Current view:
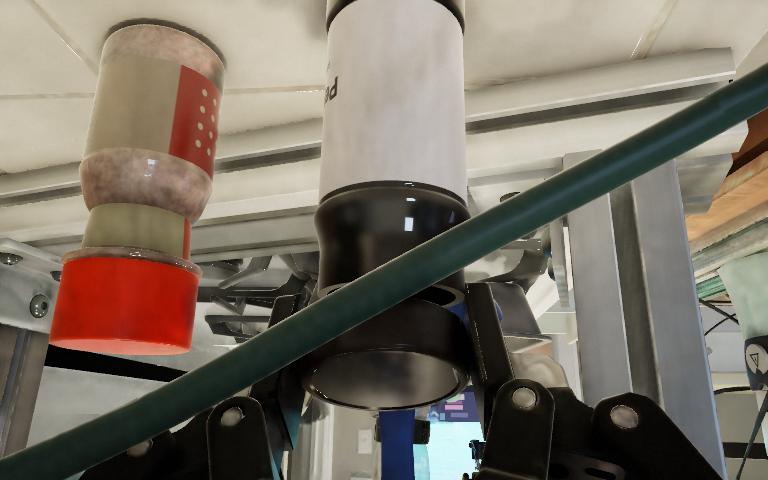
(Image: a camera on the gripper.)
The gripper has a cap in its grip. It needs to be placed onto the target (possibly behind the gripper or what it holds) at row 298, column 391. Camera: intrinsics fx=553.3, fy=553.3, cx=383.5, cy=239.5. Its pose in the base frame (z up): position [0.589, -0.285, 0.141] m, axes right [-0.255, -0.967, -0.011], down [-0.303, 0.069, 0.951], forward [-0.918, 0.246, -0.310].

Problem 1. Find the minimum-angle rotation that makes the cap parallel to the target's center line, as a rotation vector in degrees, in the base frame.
[-6, -17, 0]
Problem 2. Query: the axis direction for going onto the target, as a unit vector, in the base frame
[0.00, 0.00, -1.00]
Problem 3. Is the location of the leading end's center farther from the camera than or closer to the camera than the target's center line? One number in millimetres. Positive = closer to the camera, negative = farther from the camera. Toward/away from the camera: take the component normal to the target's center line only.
-6
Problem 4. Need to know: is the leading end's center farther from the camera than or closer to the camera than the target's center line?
Farther
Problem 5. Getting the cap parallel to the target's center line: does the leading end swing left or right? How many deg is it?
1° right
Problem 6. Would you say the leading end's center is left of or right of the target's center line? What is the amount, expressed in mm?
2 mm left
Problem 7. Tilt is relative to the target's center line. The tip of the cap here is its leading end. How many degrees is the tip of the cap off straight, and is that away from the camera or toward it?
18°, away from the camera
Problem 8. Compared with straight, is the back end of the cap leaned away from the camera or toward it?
Toward the camera
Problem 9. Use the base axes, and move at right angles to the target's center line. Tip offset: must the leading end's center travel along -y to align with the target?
Yes
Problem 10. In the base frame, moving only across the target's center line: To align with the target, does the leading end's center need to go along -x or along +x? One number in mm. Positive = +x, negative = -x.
+5
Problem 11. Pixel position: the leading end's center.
(384, 335)
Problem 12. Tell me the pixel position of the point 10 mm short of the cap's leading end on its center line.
(384, 370)
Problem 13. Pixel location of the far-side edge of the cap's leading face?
(385, 368)
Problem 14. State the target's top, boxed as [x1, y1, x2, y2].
[316, 280, 465, 312]
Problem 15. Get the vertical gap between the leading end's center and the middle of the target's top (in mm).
9
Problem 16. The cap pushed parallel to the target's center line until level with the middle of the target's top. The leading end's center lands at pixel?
(385, 302)
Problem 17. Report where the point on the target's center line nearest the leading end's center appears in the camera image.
(391, 332)
